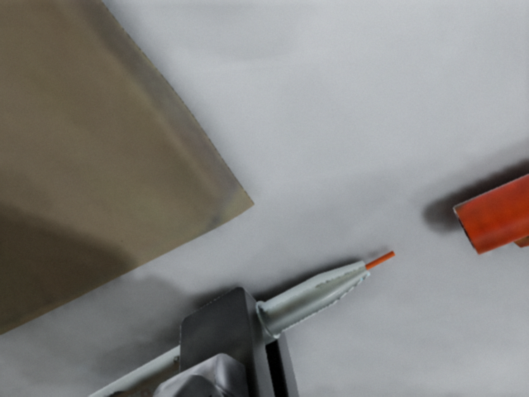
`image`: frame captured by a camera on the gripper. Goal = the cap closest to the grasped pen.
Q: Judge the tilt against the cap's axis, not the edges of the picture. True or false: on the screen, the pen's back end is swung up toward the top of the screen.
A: False
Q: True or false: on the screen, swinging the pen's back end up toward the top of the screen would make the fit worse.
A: False
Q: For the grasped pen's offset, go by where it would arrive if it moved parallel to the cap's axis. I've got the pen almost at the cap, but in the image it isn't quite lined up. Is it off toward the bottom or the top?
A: top
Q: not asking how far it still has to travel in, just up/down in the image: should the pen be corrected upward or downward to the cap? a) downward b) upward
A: a
